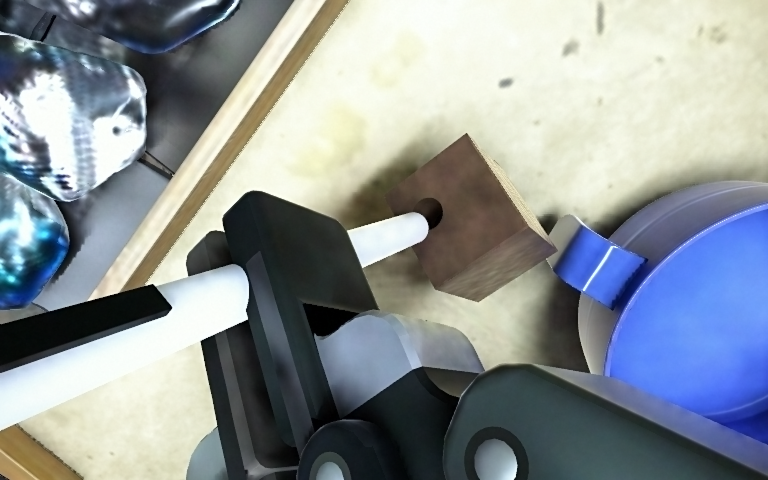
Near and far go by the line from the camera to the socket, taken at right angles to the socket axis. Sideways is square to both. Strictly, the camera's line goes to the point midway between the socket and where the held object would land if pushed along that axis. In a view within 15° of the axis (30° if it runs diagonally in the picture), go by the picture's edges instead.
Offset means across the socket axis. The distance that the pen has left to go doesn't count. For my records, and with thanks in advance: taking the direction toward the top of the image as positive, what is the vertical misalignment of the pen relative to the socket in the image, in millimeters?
-5 mm

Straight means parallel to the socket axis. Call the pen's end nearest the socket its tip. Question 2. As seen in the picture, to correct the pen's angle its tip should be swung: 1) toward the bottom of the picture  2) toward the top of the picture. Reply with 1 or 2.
1

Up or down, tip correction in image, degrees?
Down 14°

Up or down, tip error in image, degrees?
Up 14°

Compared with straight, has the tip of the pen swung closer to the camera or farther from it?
farther
